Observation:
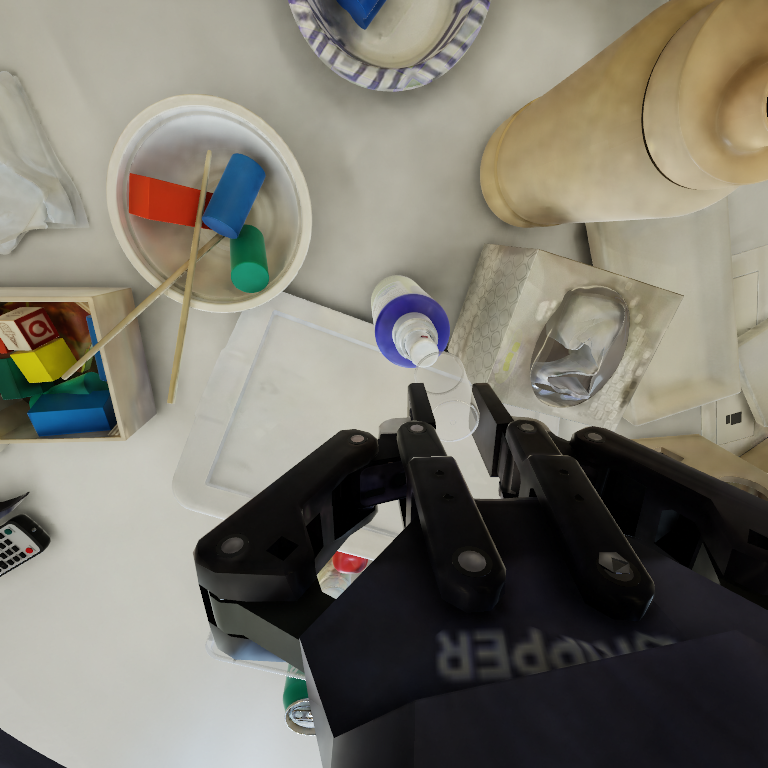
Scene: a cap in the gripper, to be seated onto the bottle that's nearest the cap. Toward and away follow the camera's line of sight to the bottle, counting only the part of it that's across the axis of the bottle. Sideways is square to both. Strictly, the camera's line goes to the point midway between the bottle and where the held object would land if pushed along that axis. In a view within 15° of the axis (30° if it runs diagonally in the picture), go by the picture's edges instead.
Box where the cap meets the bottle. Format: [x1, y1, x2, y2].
[360, 310, 500, 450]
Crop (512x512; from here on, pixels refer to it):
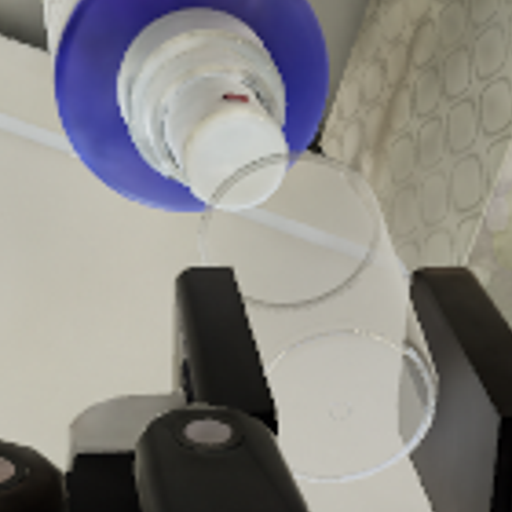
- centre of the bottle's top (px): (235, 160)
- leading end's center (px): (289, 232)
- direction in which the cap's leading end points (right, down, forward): [-0.03, -0.53, 0.85]
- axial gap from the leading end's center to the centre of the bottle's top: 37.2 mm
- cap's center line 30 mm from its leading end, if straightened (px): (339, 320)
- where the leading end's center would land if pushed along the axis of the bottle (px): (245, 154)
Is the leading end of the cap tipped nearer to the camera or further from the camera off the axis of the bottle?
nearer
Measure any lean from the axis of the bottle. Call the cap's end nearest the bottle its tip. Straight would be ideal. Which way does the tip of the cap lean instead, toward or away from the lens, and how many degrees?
Toward the lens, 10°
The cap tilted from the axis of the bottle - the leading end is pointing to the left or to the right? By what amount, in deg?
right, 7 deg
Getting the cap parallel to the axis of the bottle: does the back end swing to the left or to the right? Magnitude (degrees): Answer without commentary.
right, 7 deg
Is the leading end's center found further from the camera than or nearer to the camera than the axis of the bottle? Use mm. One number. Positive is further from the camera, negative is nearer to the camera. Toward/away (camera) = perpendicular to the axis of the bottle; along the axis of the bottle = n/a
-0.1
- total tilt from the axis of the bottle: 12 deg
